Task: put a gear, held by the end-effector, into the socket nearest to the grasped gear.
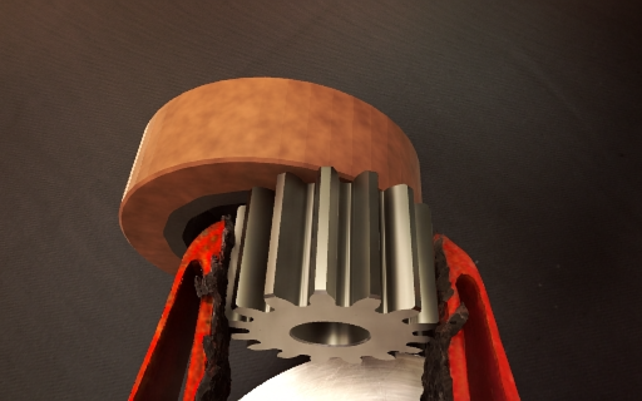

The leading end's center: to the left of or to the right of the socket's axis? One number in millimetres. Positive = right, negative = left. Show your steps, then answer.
Leading end at [333, 222], socket at [273, 249]
Gap along the axis ≈ 0.5 mm
Pushed straight in, it lands at [334, 220]
Its miss has a component of 57.7 px right
Scale that way ≈ 4.23 px/mm
Offset = 57.7 / 4.23 = 13.6 mm
=> 13.6
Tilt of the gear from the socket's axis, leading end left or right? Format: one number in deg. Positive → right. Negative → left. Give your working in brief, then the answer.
Leading end at [333, 222]
20 mm back along its center line: [331, 309]
If it were straight, that would be at [329, 309]
The difference has a component of 1.2 px right
At about 5.0 px/mm, that's 1.2 / 5.0 = 0.2 mm
Its tail end leans asin(0.2 / 20) = 1° that way, so its leading end points left
=> -1
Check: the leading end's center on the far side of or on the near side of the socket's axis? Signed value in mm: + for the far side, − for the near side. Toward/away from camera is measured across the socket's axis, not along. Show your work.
Leading end at [333, 222], socket at [273, 249]
Gap along the axis ≈ 0.5 mm
Pushed straight in, it lands at [334, 220]
Its miss has a component of 34.2 px to the near side
Scale that way ≈ 1.99 px/mm
Offset = 34.2 / 1.99 = 17.2 mm
=> -17.2
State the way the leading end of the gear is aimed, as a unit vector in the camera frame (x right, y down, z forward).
[0.04, -0.84, 0.54]
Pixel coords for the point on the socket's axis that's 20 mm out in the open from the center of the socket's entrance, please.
[263, 328]
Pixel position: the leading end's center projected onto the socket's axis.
[273, 251]
